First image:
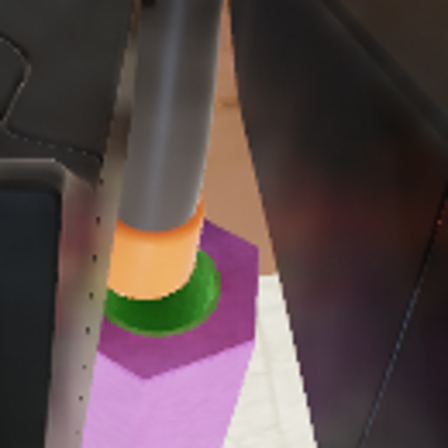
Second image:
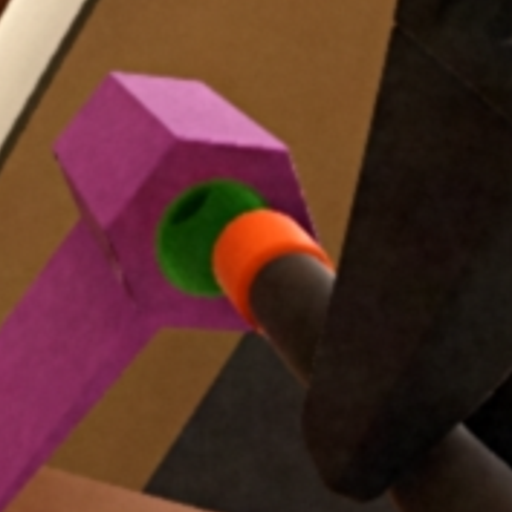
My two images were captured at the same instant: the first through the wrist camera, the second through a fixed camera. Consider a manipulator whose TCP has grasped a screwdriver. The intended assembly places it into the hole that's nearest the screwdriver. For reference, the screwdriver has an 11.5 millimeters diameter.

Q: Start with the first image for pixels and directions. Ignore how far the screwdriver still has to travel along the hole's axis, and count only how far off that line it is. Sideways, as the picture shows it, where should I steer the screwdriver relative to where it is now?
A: Further right

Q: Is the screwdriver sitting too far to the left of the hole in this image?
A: Yes

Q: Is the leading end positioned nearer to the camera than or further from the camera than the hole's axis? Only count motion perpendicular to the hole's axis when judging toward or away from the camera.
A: Nearer

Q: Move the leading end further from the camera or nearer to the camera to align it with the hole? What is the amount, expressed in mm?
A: 2.2 mm further

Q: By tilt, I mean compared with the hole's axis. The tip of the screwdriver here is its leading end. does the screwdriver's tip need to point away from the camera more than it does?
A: yes

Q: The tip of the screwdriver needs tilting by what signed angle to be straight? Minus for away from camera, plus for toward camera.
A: -2°

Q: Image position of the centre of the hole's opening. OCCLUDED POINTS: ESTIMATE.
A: [156, 284]

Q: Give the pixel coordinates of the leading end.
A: [142, 265]

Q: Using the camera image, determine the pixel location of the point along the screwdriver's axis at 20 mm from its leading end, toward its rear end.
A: [159, 153]

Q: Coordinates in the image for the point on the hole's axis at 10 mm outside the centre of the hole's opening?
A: [164, 236]

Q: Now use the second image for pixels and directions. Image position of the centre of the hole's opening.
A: [216, 239]

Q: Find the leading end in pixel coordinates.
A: [256, 252]

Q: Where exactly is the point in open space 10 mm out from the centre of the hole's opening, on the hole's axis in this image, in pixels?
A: [241, 267]

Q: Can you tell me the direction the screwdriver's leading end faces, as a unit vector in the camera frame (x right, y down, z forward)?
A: [-0.22, -0.40, 0.89]

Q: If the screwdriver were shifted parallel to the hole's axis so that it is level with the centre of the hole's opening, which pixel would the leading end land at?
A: [238, 234]

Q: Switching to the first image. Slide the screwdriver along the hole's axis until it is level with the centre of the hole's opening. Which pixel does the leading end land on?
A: [138, 296]
